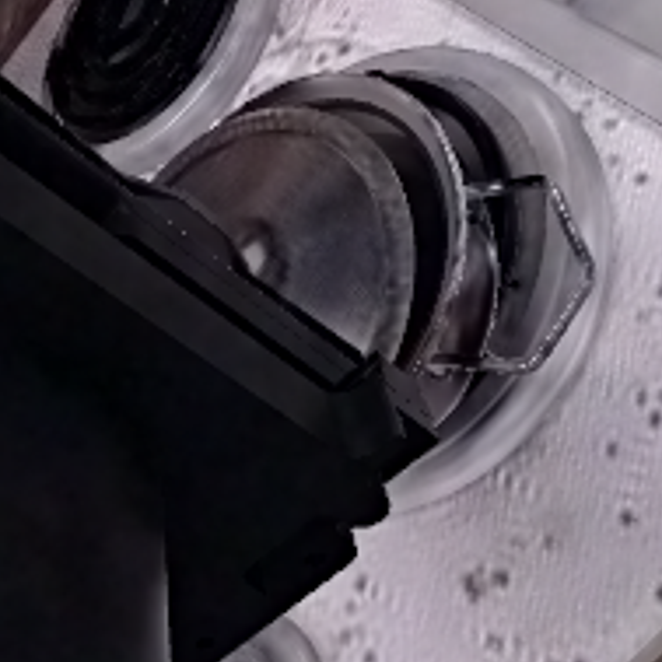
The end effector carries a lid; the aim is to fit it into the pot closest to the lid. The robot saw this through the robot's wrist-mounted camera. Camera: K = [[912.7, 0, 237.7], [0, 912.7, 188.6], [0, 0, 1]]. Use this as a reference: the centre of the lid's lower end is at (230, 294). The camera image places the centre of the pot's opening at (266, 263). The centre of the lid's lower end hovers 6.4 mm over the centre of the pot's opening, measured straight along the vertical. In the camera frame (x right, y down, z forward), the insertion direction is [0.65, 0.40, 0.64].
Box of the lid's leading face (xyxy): [85, 108, 415, 510]
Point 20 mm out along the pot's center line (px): (209, 232)
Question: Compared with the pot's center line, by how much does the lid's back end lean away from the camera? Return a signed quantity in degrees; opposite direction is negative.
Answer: -3
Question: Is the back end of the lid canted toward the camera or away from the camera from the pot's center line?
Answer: Toward
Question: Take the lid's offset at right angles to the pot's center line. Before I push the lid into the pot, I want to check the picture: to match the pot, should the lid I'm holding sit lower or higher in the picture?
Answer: higher
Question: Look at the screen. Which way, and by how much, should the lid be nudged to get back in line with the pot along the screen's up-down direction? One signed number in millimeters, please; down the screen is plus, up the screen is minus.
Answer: -10 mm
